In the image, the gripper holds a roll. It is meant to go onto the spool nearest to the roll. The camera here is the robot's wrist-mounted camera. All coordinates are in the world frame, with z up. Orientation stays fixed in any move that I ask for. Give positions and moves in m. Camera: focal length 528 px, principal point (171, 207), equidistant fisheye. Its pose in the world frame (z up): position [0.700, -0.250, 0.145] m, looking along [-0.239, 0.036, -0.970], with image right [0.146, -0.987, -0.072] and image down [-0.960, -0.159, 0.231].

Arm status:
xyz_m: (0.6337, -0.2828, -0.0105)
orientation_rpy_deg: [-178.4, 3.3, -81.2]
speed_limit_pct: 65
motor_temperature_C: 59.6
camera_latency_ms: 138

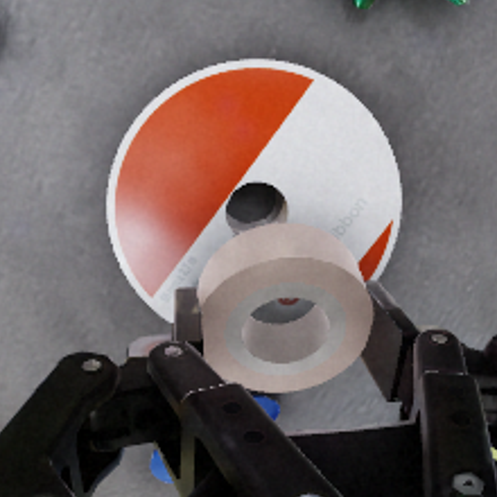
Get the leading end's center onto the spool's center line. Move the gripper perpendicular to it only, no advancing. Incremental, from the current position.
(0.0229, 0.0112, 0.0000)
